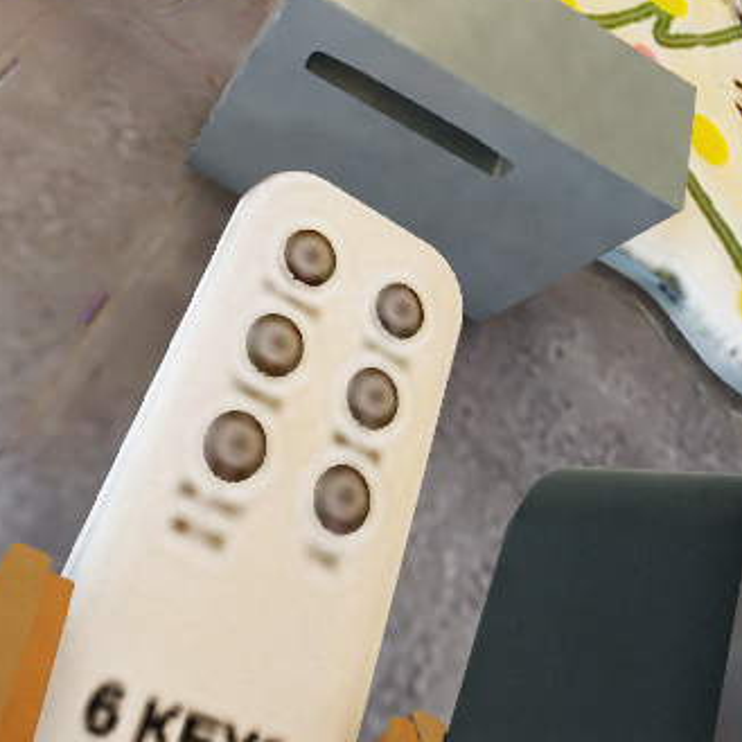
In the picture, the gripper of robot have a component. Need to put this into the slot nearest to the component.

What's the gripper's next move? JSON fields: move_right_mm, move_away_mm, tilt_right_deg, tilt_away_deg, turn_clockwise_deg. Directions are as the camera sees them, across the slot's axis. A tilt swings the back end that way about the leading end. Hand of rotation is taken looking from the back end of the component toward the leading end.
{"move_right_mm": 0.5, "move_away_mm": 0.3, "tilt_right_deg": -1, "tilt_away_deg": 0, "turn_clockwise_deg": -7}
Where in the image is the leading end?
(371, 215)
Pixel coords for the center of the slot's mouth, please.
(412, 115)
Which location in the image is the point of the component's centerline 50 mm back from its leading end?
(242, 573)
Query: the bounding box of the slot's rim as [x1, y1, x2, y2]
[305, 51, 513, 177]
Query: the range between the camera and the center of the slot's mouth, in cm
14.7 cm
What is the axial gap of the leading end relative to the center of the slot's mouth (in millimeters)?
21 mm
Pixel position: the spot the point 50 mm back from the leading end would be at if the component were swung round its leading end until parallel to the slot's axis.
(237, 571)
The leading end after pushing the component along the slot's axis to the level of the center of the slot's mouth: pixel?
(409, 113)
